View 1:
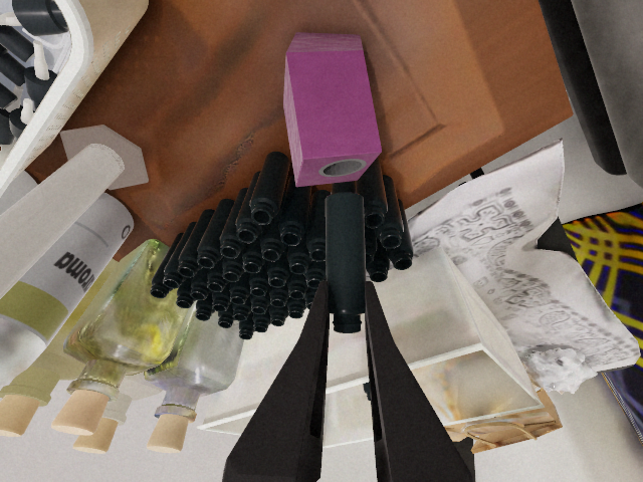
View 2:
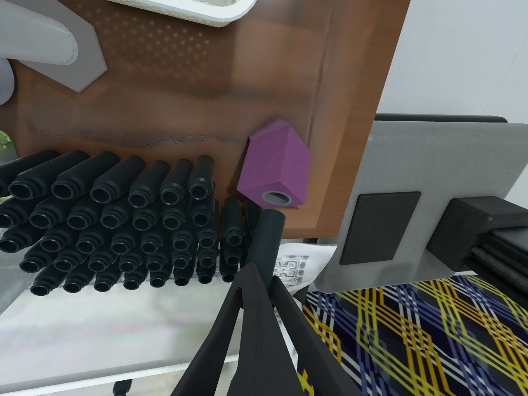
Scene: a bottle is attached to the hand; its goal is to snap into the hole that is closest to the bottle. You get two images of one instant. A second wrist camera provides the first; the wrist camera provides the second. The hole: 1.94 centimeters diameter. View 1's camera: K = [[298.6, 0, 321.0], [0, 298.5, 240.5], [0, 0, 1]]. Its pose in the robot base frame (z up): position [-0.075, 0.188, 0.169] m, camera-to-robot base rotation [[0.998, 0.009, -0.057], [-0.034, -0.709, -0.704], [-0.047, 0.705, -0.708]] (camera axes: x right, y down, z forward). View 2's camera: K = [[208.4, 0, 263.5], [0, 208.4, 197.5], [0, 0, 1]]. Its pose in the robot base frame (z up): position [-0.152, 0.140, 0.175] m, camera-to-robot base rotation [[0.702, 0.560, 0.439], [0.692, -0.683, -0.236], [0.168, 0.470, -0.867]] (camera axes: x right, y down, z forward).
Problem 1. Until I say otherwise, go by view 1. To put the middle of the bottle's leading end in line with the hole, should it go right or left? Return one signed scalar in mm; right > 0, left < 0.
1.5
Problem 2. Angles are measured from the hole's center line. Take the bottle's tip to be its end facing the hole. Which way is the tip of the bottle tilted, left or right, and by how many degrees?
Right, 8.1 degrees
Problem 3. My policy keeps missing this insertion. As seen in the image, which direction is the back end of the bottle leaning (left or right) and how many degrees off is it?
Left, 8.1 degrees
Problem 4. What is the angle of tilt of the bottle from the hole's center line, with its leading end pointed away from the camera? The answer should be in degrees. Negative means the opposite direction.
3.8
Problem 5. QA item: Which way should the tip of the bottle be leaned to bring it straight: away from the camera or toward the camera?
The tip should be leaned 3.8° toward the camera.
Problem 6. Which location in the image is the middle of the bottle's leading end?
[344, 197]
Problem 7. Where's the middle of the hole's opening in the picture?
[342, 168]
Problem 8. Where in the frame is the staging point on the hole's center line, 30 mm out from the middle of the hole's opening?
[352, 226]
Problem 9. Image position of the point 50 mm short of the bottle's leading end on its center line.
[346, 300]
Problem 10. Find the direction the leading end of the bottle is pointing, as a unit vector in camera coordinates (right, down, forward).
[-0.01, -0.99, 0.15]
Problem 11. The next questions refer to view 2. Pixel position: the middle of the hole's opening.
[276, 198]
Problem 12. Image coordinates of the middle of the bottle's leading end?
[273, 215]
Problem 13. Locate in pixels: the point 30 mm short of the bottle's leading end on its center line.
[263, 253]
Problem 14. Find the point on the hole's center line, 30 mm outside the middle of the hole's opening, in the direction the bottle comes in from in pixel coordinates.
[269, 235]
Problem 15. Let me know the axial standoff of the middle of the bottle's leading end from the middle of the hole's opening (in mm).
15.2 mm
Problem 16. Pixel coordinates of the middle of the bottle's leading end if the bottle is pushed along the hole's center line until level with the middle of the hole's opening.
[277, 197]
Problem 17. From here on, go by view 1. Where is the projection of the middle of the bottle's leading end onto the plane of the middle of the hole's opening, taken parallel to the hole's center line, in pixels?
[339, 167]
